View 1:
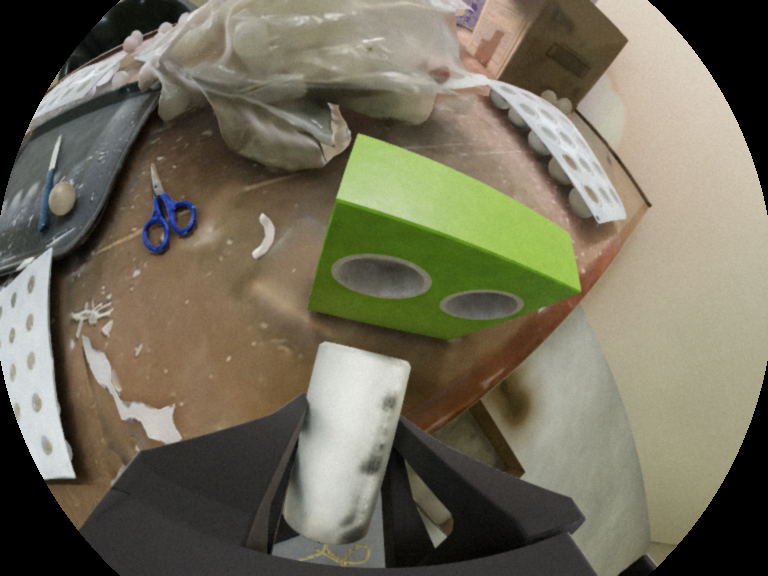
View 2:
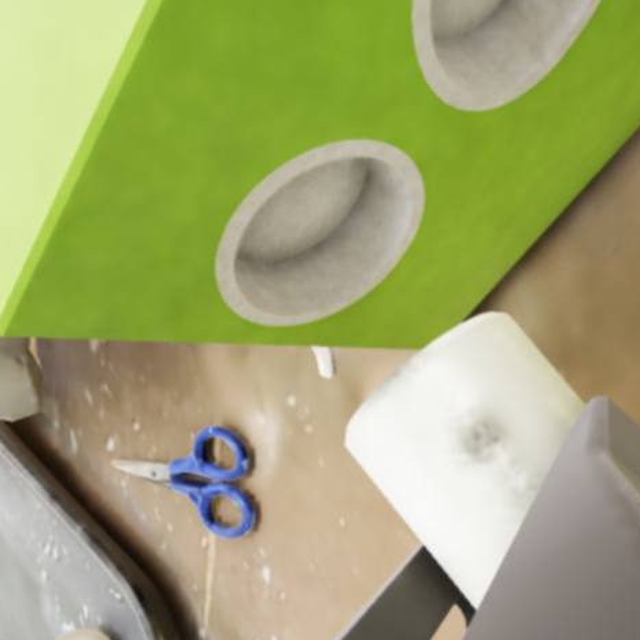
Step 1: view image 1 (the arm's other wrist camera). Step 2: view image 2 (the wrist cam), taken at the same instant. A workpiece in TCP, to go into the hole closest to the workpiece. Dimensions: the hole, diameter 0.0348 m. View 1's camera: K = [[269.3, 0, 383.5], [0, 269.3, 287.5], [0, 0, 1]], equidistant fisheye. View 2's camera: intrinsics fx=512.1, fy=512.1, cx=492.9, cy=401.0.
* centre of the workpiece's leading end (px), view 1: (365,352)
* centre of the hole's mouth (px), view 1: (380,279)
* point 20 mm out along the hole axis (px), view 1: (373,327)
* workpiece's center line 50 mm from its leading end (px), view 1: (336,477)
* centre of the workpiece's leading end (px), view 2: (424,375)
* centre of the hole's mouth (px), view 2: (331,244)
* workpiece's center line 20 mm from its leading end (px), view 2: (501,469)
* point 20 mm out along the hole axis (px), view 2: (397,325)
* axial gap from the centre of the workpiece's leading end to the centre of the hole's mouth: 30 mm
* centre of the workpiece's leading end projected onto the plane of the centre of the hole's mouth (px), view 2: (324,251)
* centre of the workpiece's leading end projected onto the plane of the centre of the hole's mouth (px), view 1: (377,278)
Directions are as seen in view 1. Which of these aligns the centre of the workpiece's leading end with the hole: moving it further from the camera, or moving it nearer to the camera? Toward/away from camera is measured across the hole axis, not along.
further
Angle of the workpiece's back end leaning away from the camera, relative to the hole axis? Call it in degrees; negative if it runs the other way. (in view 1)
7
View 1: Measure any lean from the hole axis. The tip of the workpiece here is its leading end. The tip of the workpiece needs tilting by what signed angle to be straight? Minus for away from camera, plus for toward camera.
-7°
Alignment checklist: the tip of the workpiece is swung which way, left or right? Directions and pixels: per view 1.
right
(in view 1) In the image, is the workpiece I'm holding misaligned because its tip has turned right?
Yes
